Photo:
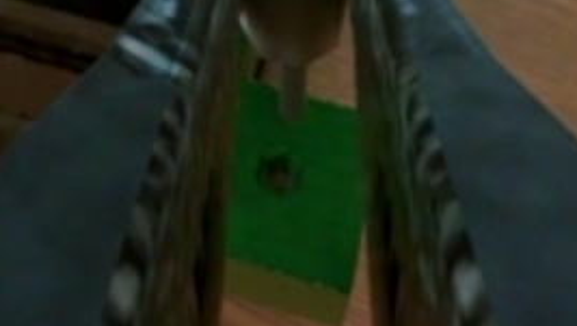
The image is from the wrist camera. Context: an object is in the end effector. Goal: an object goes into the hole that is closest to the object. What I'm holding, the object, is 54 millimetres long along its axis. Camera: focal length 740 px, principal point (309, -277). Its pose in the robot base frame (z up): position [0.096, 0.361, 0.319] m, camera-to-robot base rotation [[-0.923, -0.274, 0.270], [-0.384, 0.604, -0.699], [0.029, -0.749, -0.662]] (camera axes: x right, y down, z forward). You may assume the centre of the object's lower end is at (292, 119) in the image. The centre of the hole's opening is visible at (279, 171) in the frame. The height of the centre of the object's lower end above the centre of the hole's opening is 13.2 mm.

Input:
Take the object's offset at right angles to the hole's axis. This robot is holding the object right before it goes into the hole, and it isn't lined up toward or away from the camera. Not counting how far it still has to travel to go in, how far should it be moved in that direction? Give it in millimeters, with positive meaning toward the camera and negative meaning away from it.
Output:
+3.8 mm

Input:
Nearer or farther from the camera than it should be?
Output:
farther

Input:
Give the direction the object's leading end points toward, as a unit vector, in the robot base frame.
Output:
[-0.03, 0.05, -1.00]

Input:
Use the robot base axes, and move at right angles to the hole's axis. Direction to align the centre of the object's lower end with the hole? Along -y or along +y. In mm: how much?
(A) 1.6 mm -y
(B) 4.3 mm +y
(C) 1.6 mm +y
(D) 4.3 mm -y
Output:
B

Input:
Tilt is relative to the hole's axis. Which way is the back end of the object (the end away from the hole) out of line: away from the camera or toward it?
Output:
Away from the camera

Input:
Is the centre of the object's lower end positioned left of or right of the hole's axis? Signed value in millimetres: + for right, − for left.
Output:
2.1

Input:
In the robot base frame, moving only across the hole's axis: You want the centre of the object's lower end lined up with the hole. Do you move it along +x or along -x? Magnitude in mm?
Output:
0.5 mm +x

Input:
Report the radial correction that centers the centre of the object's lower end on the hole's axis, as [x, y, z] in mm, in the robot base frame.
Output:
[0.5, 4.3, 0.0]

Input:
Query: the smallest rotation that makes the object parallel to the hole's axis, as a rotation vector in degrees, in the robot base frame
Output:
[-3, -2, 0]

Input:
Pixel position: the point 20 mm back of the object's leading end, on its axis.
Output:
(293, 60)

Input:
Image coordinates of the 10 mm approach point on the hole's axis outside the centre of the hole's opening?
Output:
(279, 151)

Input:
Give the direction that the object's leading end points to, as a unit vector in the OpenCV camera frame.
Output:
[-0.02, 0.79, 0.62]

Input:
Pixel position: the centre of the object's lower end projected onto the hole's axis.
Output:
(279, 144)

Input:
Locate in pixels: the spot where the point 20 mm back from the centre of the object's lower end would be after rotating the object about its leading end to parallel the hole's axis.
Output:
(294, 67)

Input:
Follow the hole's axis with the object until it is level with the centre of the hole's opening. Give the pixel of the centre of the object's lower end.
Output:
(291, 148)
